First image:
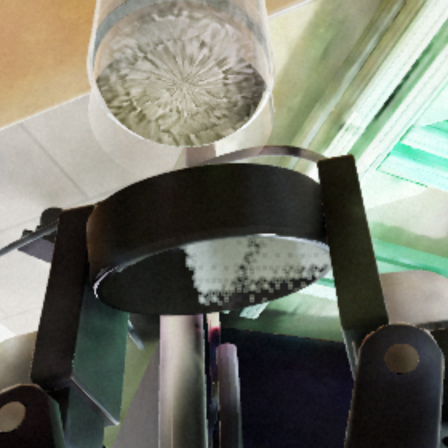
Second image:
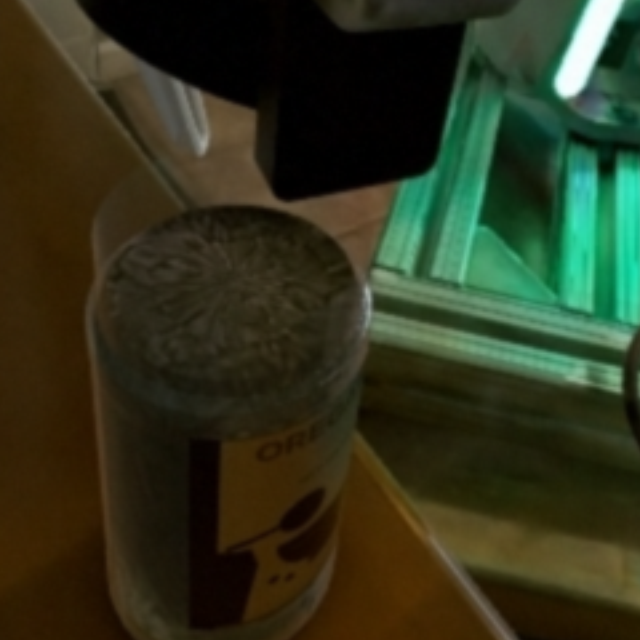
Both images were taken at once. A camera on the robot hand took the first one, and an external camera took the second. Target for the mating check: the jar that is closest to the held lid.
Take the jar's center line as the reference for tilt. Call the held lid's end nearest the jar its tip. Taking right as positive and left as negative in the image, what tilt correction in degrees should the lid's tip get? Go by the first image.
6°

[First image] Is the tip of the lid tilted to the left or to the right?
The tip is tilted to the left.

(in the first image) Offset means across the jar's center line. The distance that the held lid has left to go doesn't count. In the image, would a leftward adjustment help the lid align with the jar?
Yes

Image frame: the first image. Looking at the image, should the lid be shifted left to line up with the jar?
Yes

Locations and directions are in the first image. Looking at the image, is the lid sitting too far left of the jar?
No

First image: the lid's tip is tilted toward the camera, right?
yes

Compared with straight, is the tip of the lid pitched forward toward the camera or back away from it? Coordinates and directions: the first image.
The tip is pitched forward toward the camera.
